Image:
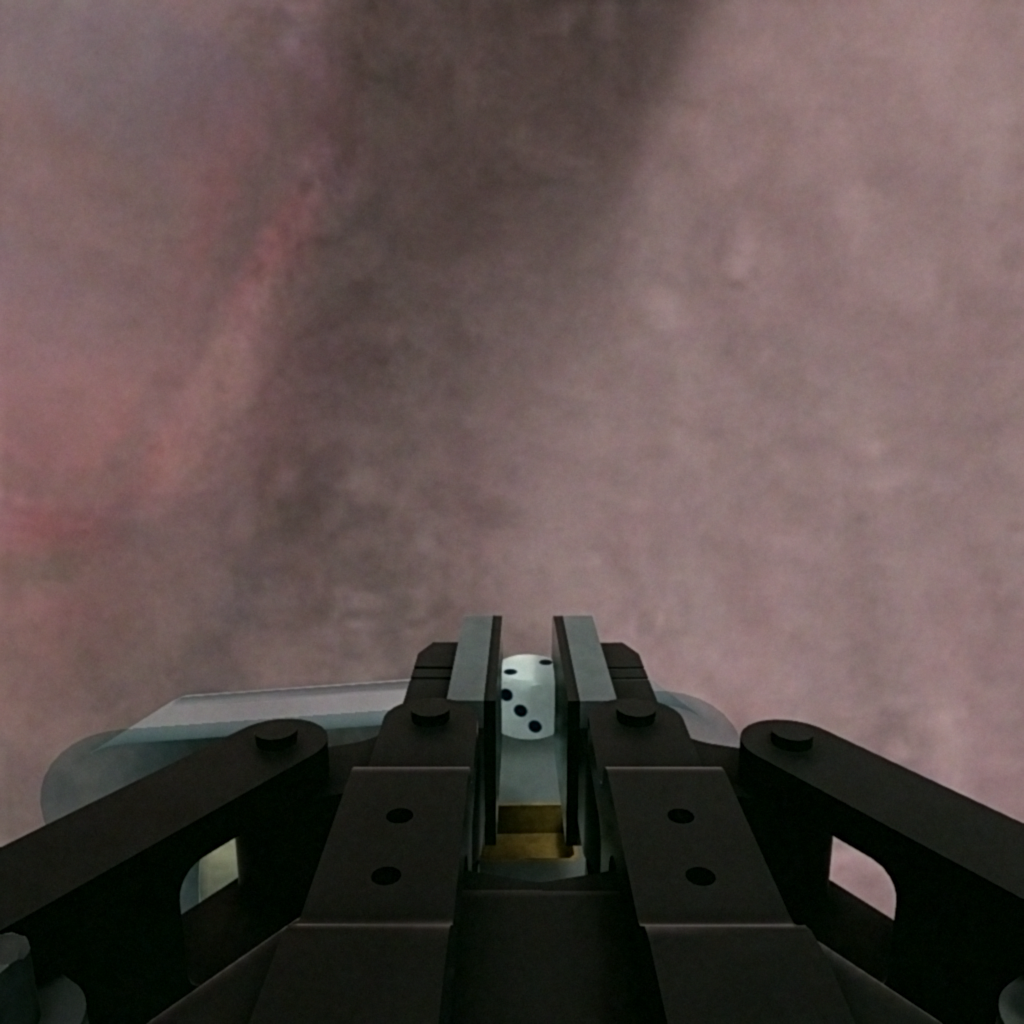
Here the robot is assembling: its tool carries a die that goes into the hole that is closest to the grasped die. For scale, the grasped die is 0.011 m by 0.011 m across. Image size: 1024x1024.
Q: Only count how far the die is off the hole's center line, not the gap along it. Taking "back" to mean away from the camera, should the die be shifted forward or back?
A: back

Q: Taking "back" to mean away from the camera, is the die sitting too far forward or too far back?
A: too far forward

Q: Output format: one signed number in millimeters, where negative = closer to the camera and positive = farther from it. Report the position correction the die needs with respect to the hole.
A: 9.1

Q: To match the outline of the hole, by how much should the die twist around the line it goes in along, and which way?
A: Anticlockwise, 16°.

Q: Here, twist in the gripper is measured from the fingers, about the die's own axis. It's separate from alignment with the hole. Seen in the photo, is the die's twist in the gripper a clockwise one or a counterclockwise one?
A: It's a clockwise twist.

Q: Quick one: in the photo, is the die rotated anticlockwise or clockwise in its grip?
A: It's rotated clockwise in its grip.

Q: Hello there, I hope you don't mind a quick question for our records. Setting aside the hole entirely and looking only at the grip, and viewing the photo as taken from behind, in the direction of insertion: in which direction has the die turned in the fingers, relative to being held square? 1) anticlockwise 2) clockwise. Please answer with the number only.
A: 2
